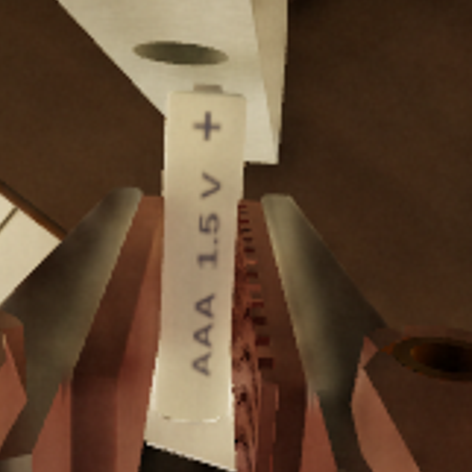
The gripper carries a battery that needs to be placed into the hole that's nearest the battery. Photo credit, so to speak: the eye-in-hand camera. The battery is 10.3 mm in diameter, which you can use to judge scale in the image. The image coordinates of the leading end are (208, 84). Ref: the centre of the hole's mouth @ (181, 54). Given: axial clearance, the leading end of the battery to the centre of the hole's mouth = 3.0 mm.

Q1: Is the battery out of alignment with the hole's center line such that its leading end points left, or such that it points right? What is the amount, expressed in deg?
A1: Left, 1 deg
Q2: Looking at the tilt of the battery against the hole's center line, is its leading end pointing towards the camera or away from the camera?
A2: Towards
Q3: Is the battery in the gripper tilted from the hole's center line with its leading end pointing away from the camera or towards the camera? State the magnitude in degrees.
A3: Towards, 8 deg
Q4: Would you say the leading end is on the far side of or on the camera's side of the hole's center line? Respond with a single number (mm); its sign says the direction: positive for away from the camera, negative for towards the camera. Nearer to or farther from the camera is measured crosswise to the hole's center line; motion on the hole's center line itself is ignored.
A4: 2.1
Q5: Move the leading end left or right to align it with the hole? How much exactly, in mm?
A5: Left, 3.7 mm
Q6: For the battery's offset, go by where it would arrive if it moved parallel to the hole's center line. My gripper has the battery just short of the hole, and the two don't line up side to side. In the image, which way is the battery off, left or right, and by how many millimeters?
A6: Right, 3.7 mm
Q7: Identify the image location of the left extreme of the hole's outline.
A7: (132, 50)
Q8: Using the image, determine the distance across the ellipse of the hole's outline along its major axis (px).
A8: 97 px
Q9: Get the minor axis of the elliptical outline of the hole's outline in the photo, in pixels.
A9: 23 px
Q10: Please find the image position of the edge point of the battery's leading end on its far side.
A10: (207, 86)
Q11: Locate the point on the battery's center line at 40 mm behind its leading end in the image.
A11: (192, 383)
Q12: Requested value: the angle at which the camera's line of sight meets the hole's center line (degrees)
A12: 77 deg
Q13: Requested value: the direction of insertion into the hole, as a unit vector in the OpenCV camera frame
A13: [0.07, -1.00, -0.06]
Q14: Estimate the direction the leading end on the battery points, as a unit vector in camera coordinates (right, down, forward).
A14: [0.06, -0.98, -0.20]
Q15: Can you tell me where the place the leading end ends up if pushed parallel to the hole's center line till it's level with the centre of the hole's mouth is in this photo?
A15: (209, 60)
